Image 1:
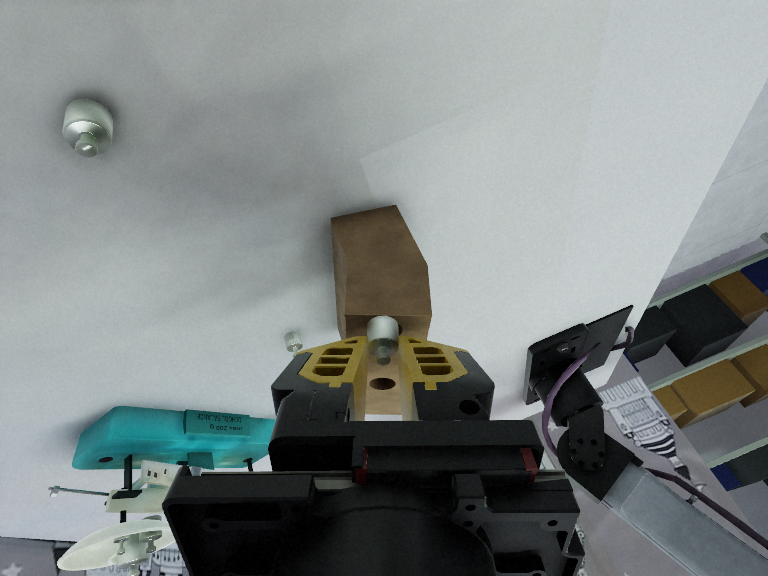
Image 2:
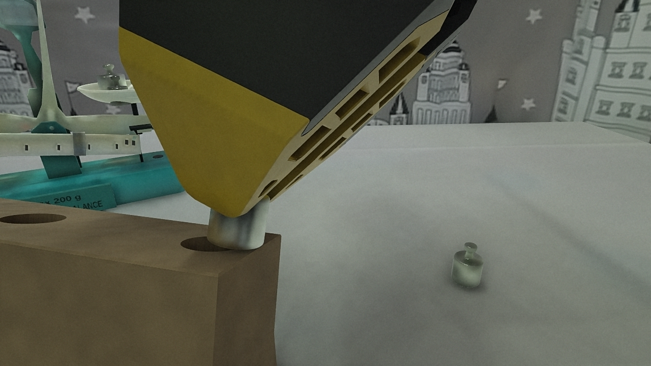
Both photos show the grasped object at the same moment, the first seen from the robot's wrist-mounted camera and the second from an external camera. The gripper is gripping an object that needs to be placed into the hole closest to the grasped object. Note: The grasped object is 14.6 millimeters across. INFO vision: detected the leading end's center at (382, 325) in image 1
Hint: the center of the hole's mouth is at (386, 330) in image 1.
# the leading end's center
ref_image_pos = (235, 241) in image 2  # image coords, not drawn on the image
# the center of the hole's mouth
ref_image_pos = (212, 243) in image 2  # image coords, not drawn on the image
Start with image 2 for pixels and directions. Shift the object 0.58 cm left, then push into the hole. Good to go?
No. Swing the object's tail end 4° left and 2° to the far side, pivoting on its leading end. Then make that move, and push it straight in.
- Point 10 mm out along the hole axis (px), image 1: (386, 348)
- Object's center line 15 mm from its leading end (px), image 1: (383, 351)
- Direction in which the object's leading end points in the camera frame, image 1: [-0.02, -0.72, 0.69]
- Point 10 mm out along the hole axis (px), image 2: (214, 205)
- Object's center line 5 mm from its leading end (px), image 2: (238, 223)
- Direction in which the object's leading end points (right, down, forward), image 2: [-0.16, 0.98, 0.10]
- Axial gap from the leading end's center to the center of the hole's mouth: 0.07 cm
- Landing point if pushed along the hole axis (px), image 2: (235, 244)
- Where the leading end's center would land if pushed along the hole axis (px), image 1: (382, 323)

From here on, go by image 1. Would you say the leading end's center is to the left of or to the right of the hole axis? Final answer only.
Left

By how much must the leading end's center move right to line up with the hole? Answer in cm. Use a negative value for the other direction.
0.19

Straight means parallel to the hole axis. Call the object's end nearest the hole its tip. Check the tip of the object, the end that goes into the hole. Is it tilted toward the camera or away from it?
Away from it

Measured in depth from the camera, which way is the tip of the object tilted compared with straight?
Away from the camera
